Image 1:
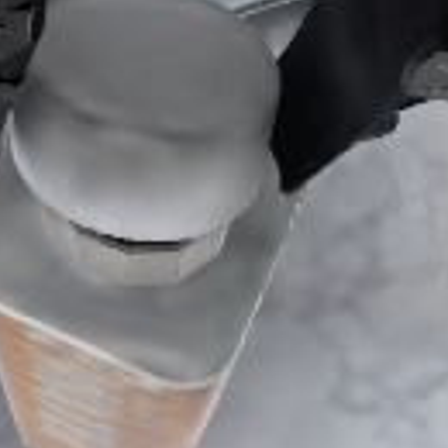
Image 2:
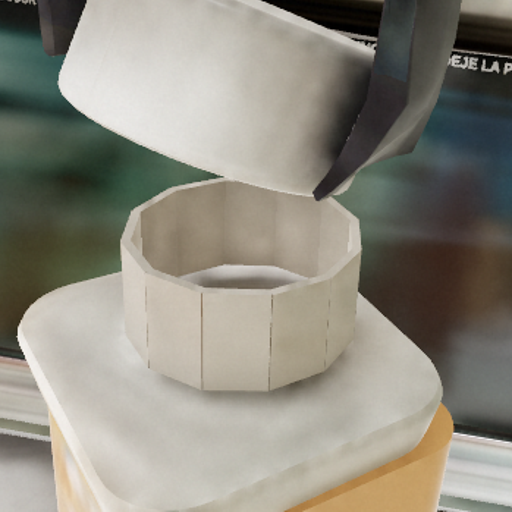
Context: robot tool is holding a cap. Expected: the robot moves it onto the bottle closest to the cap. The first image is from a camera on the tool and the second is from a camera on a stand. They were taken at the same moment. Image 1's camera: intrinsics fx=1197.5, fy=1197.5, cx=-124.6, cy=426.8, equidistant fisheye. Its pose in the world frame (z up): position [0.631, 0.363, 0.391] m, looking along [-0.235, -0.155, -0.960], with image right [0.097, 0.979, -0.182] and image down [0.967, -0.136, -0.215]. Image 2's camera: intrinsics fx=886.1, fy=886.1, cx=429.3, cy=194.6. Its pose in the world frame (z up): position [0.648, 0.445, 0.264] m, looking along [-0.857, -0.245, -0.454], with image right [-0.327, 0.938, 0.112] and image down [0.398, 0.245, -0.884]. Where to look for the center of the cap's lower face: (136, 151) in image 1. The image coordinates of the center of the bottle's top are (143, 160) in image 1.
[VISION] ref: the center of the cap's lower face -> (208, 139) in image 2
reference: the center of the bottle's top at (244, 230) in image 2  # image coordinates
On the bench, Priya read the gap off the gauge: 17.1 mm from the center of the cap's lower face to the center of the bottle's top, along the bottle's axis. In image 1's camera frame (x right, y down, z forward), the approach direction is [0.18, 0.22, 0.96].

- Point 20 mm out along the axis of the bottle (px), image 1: (146, 109)
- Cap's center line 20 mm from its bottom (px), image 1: (152, 57)
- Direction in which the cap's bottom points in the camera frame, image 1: [0.03, 0.56, 0.83]
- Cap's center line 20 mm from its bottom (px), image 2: (258, 7)
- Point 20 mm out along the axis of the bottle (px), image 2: (247, 111)
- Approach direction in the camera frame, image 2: [-0.11, 0.88, 0.45]
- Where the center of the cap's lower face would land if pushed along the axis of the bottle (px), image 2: (208, 243)
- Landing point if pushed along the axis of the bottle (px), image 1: (134, 193)

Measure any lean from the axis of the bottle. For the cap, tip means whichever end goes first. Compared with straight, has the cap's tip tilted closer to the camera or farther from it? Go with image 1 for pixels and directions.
Closer to the camera.

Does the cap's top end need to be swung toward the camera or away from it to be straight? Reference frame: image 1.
The top end needs to be swung toward the camera.

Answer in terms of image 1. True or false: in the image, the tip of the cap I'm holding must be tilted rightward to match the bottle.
True

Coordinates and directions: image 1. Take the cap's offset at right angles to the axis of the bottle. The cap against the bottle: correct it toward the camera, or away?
away

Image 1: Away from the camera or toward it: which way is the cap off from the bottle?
toward
